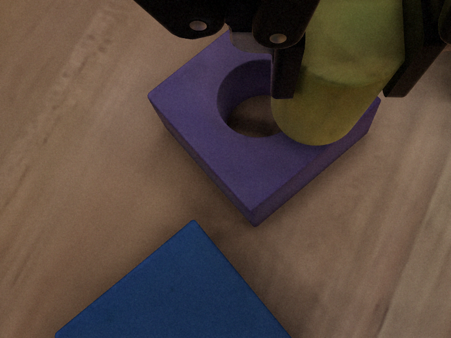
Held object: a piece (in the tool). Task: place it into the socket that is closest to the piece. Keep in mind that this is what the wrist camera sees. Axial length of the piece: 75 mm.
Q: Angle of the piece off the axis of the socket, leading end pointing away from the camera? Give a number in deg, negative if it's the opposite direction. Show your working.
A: Leading end at (315, 102)
50 mm back along its center line: (335, 57)
If it were straight, that would be at (323, 37)
The difference has a component of 19.1 px closer to the camera
At about 2.61 px/mm, that's 19.1 / 2.61 = 7.3 mm
Its back end leans asin(7.3 / 50) = 8° that way, so its leading end points farther from the camera
=> 8

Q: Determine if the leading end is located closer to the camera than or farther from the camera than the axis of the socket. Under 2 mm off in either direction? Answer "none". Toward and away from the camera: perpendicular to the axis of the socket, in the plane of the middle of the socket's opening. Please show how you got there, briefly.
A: Leading end at (315, 102), socket at (259, 97)
Gap along the axis ≈ 5.0 mm
Pushed straight in, it lands at (314, 107)
Its miss has a component of 11.4 px closer to the camera
Scale that way ≈ 2.04 px/mm
Offset = 11.4 / 2.04 = 5.6 mm
=> closer

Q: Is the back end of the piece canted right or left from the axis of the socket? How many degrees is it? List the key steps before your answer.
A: Leading end at (315, 102)
50 mm back along its center line: (335, 57)
If it were straight, that would be at (323, 37)
The difference has a component of 11.5 px right
At about 3.04 px/mm, that's 11.5 / 3.04 = 3.8 mm
Its back end leans asin(3.8 / 50) = 4° that way, so its leading end points left
=> 4° right

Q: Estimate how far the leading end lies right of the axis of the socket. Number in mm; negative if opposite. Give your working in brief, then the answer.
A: Leading end at (315, 102), socket at (259, 97)
Gap along the axis ≈ 5.0 mm
Pushed straight in, it lands at (314, 107)
Its miss has a component of 54.9 px right
Scale that way ≈ 2.26 px/mm
Offset = 54.9 / 2.26 = 24.3 mm
=> 24.3

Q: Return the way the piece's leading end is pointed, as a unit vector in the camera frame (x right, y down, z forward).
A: [0.05, 0.17, 0.98]
